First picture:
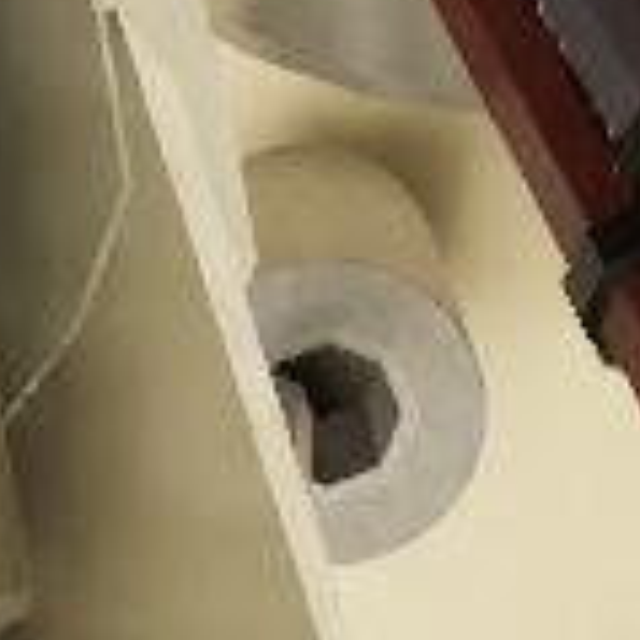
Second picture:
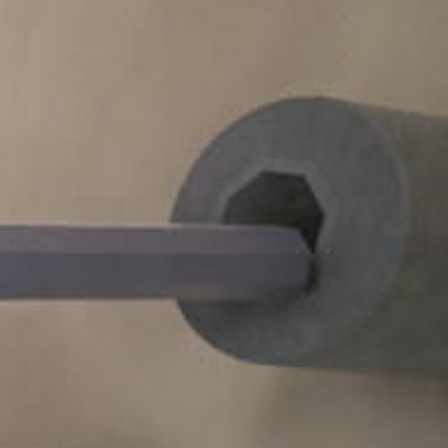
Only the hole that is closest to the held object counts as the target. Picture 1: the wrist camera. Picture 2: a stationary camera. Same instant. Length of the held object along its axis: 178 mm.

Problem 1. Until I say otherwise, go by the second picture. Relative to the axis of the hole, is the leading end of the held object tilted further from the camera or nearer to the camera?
further
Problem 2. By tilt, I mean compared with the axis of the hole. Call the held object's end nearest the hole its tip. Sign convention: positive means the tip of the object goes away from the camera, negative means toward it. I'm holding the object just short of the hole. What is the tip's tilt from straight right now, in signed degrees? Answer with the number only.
2
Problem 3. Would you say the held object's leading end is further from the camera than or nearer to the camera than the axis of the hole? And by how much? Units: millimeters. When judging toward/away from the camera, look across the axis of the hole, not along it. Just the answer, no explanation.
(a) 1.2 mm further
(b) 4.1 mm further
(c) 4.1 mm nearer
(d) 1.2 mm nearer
c
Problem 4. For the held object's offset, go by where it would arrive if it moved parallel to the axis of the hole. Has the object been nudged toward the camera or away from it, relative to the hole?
Toward it
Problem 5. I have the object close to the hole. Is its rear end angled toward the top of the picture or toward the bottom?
Bottom
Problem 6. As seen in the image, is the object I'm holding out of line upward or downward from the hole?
downward
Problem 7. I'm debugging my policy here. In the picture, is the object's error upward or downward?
Downward
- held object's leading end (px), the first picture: (270, 413)
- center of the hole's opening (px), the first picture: (328, 415)
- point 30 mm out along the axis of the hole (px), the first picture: (355, 541)
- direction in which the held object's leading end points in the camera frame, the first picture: [0.06, -0.03, 1.00]
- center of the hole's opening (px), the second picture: (266, 230)
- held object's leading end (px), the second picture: (283, 262)
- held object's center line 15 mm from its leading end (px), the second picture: (147, 261)
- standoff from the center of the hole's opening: 1.4 mm
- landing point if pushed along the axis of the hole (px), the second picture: (295, 263)
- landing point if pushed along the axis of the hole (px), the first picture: (269, 407)
